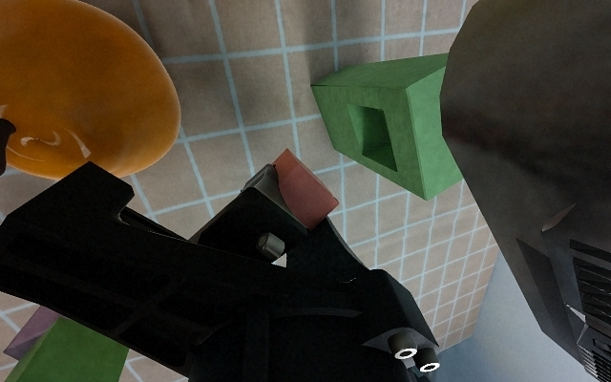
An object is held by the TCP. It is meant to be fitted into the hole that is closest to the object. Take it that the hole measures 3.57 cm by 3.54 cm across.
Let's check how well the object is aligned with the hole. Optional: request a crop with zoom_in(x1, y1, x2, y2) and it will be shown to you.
zoom_in(250, 60, 430, 240)
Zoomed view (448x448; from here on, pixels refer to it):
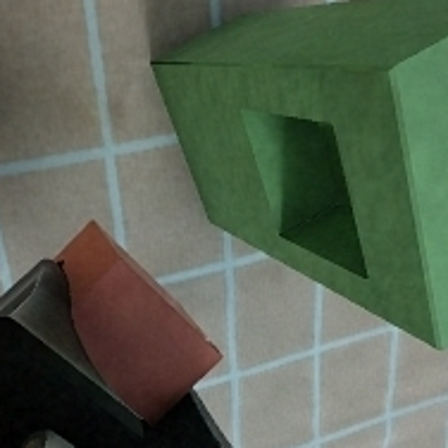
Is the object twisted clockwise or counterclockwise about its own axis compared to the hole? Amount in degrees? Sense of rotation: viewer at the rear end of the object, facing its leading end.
4° counterclockwise
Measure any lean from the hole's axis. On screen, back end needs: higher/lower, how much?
Higher, 15°
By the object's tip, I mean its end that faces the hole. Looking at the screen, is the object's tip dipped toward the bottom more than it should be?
No
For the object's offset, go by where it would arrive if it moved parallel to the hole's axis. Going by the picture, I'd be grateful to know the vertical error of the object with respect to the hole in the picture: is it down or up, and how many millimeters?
Down, 2.0 mm
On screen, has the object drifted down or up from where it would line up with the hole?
Down
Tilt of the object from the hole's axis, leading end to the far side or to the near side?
Near side
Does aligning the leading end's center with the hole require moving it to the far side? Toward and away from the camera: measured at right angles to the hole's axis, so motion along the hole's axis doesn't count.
No
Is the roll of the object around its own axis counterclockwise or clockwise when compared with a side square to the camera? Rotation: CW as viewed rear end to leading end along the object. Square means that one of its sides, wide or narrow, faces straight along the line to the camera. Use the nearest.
Clockwise
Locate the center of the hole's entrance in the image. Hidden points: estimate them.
(301, 190)
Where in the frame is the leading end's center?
(155, 283)
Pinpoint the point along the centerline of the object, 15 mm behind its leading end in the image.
(110, 328)
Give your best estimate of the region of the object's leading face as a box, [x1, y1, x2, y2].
[93, 217, 225, 358]
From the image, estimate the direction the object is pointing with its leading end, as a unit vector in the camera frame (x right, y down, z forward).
[0.71, -0.69, -0.12]
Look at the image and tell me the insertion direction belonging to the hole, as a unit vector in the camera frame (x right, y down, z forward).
[0.86, -0.50, 0.10]
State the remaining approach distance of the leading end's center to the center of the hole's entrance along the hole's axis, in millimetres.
37.7 mm
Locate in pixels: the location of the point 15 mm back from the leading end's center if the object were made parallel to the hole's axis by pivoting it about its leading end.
(99, 315)
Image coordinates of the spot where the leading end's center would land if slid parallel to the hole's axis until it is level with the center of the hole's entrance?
(290, 206)
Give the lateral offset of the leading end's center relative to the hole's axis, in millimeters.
9.0
